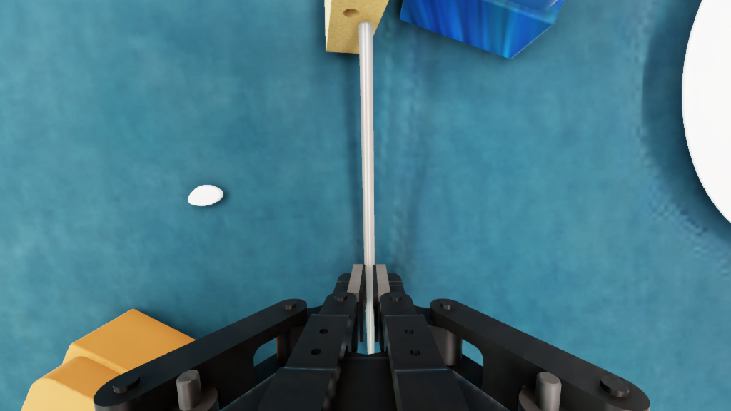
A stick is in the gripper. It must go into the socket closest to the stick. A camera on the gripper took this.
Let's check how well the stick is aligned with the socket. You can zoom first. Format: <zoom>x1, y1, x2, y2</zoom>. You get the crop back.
<zoom>310, 0, 410, 100</zoom>
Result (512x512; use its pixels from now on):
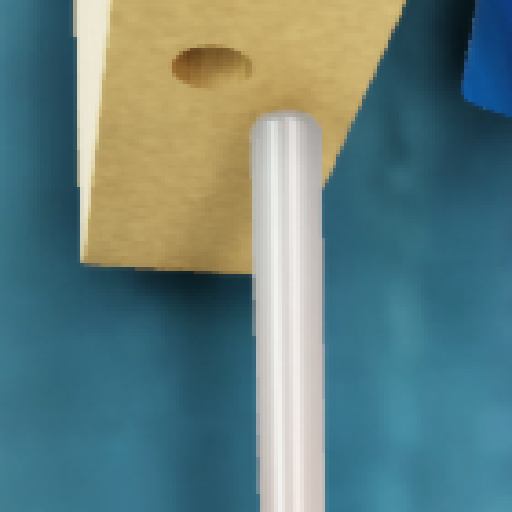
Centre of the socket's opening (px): (212, 68)
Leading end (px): (285, 119)
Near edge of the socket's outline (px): (211, 45)
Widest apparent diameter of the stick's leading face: 71 px
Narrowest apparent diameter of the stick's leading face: 25 px
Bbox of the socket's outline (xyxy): [170, 45, 253, 89]
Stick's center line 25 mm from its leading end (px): (291, 441)
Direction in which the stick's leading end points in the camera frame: [-0.02, -0.97, -0.25]
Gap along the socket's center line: 2 mm
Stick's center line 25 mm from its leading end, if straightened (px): (288, 432)
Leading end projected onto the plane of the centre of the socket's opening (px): (285, 93)
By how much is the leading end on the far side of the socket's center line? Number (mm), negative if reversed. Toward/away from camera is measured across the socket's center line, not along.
4
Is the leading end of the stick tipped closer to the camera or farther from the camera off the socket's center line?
Closer
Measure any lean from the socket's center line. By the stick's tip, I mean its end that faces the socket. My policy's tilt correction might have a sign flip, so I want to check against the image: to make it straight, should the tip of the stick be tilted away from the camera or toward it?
The tip should be tilted away from the camera.
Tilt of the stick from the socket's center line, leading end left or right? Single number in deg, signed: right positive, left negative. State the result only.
-1
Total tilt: 8 degrees
